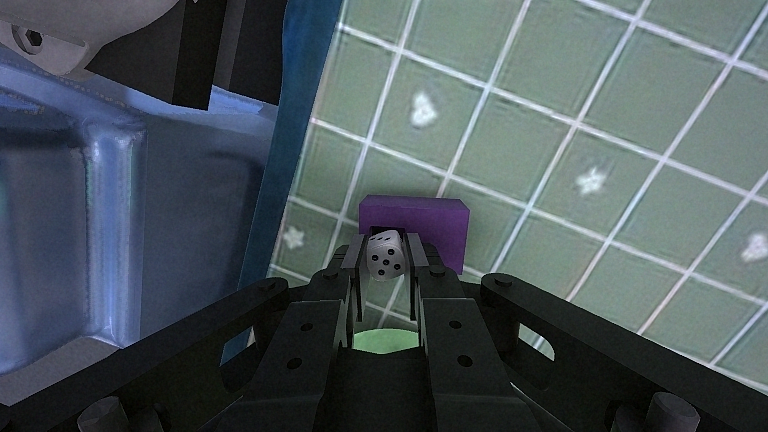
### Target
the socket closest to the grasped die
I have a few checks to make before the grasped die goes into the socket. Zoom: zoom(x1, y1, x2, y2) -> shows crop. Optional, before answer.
zoom(330, 200, 430, 300)
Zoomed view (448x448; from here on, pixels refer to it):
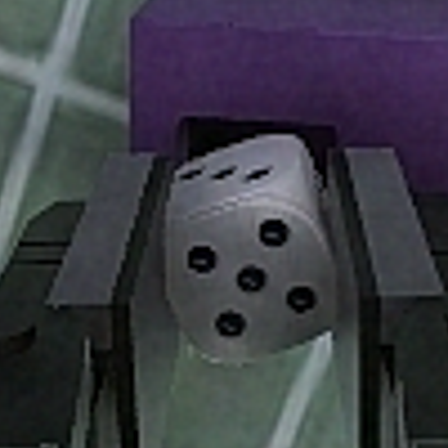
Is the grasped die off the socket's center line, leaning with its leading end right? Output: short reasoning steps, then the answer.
Leading end at (252, 213)
10 mm back along its center line: (252, 249)
If it were straight, that would be at (244, 249)
The difference has a component of 8.1 px right
At about 9.54 px/mm, that's 8.1 / 9.54 = 0.8 mm
Its tail end leans asin(0.8 / 10) = 5° that way, so its leading end points left
So: No
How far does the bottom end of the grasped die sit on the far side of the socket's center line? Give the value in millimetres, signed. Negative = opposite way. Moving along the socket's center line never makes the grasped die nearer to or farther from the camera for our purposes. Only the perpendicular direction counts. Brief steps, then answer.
Leading end at (252, 213), socket at (254, 196)
Gap along the axis ≈ 1.2 mm
Pushed straight in, it lands at (253, 209)
Its miss has a component of 12.5 px away from the camera
Scale that way ≈ 8.18 px/mm
Offset = 12.5 / 8.18 = 1.5 mm
So: 1.5
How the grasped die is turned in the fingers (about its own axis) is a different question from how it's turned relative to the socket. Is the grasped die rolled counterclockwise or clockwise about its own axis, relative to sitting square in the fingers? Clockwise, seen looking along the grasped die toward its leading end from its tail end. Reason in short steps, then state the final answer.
Across its leading end, its midline runs from (181, 239) to (324, 187)
Square in the fingers, that would run from (175, 215) to (329, 211)
So it's rolled about 20° counterclockwise
So: Counterclockwise
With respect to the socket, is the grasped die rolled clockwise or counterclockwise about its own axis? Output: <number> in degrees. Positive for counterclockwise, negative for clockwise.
24
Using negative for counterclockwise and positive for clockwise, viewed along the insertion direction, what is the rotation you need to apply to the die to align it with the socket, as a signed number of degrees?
+24°
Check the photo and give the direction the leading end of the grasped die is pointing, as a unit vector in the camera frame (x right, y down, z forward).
[0.01, -0.26, 0.96]
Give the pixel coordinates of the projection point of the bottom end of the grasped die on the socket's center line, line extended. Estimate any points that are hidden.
(253, 200)
